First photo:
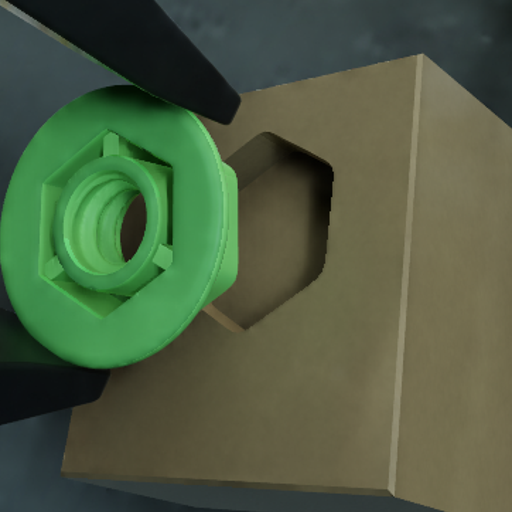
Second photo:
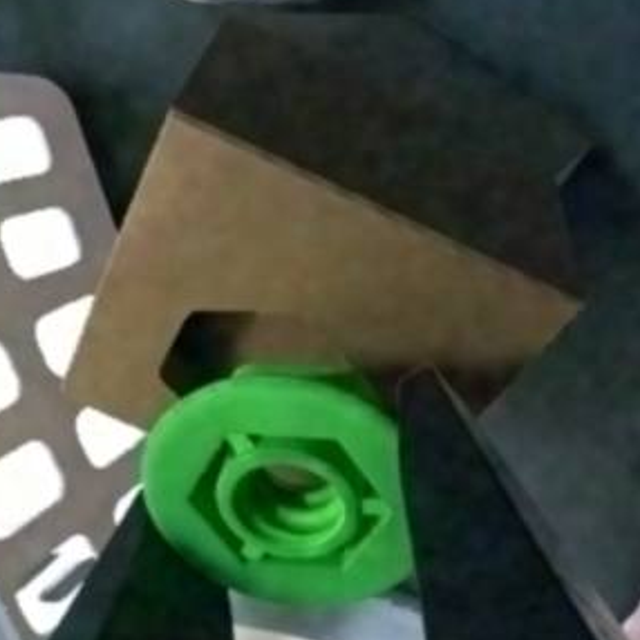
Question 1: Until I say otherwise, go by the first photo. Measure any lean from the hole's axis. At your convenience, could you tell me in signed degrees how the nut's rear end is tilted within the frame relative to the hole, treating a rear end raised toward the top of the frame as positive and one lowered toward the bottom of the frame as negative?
-8°

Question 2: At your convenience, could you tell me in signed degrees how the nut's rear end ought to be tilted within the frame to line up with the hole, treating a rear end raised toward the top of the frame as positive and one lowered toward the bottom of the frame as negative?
+8°

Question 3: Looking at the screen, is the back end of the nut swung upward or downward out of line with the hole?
downward

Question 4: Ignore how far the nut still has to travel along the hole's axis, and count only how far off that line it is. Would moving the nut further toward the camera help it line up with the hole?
Yes

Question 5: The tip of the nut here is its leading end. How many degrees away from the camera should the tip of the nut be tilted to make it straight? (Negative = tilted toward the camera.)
-13°

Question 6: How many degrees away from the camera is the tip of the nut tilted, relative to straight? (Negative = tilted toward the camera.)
13°

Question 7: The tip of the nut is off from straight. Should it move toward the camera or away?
toward

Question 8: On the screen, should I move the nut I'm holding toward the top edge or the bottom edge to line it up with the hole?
top

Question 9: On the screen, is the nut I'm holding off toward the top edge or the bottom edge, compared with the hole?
bottom

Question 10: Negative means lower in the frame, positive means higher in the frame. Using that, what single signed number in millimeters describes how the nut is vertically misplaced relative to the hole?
-5.9 mm
